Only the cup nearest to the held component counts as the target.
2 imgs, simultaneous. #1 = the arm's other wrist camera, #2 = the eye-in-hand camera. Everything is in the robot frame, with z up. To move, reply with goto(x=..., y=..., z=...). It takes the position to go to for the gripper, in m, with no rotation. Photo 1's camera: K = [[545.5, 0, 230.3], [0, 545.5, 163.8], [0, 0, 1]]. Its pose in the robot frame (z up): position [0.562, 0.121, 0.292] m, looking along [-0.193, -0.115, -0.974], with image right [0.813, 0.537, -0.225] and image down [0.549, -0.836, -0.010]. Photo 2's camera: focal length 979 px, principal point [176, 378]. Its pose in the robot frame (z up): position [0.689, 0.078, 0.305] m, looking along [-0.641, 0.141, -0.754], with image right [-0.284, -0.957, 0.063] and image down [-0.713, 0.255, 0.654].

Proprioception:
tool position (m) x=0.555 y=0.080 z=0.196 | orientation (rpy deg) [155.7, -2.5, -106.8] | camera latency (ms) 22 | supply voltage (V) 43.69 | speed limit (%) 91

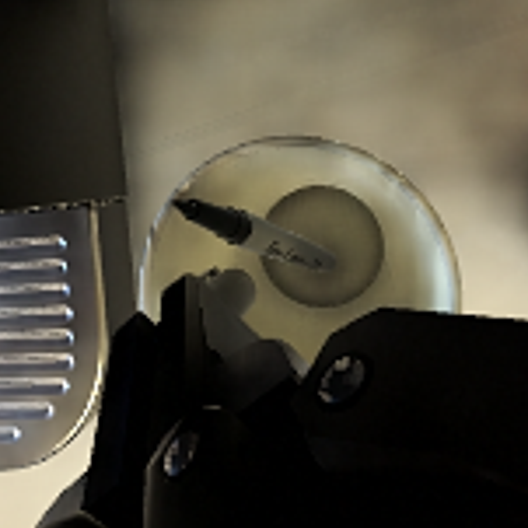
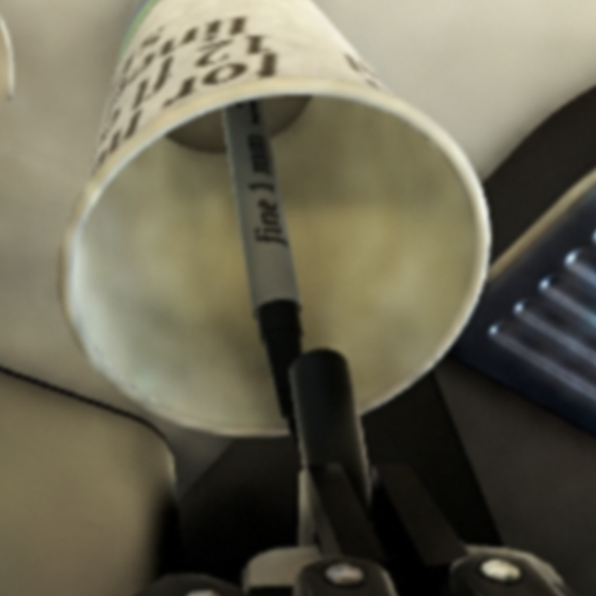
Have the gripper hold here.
goto(x=0.555, y=0.080, z=0.196)
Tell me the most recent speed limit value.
91%
